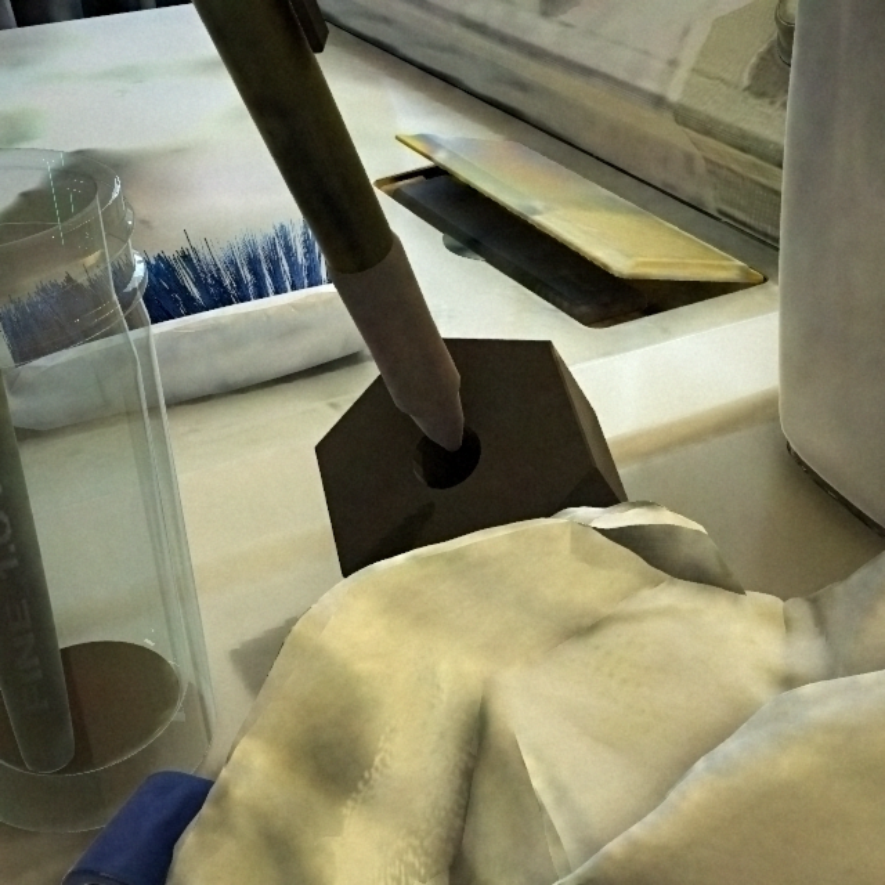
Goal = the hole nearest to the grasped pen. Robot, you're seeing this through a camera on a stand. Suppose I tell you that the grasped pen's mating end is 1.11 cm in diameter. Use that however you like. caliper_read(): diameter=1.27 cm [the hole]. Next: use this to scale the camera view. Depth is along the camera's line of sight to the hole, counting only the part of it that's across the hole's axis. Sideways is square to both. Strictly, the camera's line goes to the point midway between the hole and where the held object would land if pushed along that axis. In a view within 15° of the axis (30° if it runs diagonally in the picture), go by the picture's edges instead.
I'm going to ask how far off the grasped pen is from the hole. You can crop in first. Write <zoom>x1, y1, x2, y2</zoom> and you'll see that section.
<zoom>340, 300, 600, 560</zoom>
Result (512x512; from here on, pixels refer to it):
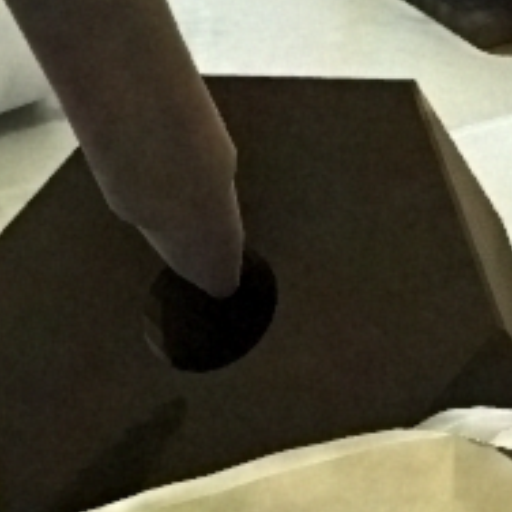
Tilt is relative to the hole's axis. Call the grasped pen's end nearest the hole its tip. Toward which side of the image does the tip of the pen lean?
Left
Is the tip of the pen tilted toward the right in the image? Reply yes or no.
no
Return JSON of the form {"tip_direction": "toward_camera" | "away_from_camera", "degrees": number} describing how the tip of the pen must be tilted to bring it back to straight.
{"tip_direction": "away_from_camera", "degrees": 3}
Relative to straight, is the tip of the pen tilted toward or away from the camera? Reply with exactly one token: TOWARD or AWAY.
TOWARD
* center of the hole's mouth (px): (209, 305)
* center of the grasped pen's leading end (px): (224, 285)
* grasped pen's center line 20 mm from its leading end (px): (155, 141)
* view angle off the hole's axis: 35 degrees
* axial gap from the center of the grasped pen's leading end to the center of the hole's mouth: 5.9 mm
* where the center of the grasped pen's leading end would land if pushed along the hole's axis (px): (249, 315)
